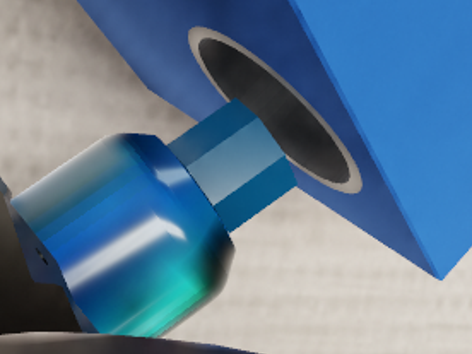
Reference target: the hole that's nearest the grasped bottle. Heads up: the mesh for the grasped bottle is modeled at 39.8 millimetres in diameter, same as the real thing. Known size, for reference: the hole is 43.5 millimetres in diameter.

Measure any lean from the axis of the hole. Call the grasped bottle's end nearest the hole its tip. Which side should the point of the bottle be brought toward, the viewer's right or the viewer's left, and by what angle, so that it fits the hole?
The viewer's left, 10.8°

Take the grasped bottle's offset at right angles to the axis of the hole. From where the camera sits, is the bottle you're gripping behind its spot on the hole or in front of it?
In front

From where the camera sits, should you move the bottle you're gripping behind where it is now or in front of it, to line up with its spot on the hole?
Behind

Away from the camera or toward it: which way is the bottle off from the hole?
toward

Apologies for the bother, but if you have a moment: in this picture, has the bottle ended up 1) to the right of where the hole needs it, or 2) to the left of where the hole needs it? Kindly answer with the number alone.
1

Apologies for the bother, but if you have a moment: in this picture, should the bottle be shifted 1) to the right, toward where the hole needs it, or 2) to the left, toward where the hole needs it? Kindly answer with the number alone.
2
